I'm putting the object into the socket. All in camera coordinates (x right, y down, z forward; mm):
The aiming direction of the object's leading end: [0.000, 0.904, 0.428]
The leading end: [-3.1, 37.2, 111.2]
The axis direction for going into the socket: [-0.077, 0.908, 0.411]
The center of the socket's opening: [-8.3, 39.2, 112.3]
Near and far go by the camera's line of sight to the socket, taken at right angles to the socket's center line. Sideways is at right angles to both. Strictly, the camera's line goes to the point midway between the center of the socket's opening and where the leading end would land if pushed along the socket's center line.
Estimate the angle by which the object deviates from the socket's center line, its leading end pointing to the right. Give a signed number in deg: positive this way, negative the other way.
4

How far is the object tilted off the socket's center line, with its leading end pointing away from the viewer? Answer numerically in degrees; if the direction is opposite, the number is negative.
1

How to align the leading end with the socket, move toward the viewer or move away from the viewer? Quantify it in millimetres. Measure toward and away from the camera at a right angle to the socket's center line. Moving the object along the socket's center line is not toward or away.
0.2 mm away

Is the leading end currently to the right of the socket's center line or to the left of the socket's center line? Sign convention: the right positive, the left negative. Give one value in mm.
5.1
